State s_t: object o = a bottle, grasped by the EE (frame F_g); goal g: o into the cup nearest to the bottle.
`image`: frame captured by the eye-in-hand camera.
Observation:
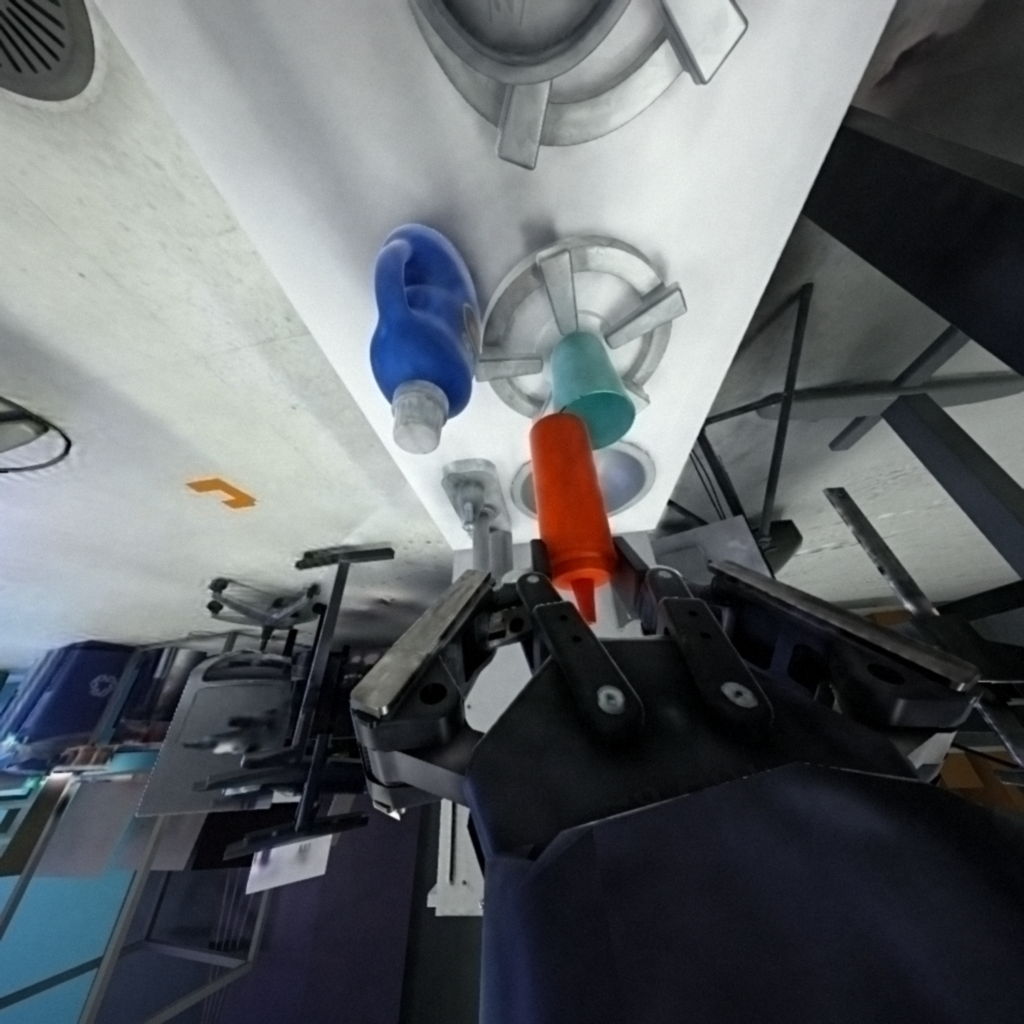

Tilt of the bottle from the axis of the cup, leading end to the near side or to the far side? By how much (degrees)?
far side, 1 degree
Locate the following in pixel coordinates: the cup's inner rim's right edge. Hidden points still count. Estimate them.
[633, 414]
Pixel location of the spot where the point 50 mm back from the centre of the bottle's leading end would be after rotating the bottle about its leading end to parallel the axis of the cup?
[569, 504]
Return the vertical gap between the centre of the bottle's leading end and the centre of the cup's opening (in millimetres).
5 mm
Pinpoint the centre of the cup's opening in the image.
[593, 424]
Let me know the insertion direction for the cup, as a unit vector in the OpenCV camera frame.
[-0.05, -0.85, 0.53]
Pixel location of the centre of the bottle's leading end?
[557, 434]
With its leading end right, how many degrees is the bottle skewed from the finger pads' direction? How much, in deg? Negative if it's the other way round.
-1
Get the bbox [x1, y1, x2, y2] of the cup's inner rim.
[555, 392, 633, 449]
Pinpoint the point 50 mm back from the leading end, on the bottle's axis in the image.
[569, 503]
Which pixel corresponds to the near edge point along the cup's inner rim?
[589, 394]
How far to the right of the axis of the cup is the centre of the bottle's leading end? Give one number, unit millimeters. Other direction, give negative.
-22
